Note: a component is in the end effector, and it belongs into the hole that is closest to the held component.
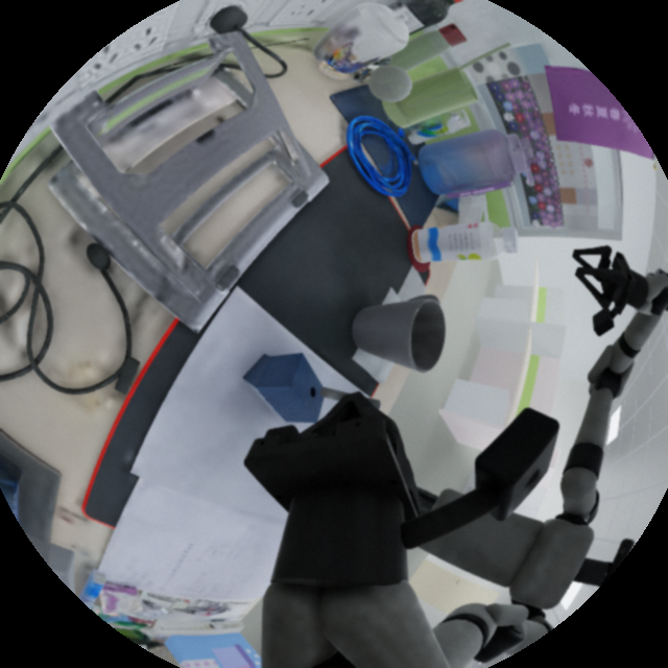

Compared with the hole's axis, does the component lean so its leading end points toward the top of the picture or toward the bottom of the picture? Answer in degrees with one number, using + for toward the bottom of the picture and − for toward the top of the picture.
-11.3
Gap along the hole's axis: 9.8 mm
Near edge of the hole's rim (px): [310, 392]
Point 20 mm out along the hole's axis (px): [332, 391]
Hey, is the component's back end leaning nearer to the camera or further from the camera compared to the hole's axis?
Nearer
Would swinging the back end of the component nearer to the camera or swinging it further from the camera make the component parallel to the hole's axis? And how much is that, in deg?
Further, 26.6°
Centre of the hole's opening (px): [313, 392]
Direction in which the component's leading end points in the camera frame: [-0.64, 0.01, 0.77]
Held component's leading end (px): [323, 391]
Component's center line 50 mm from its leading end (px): [362, 402]
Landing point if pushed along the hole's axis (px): [314, 392]
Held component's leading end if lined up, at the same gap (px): [322, 391]
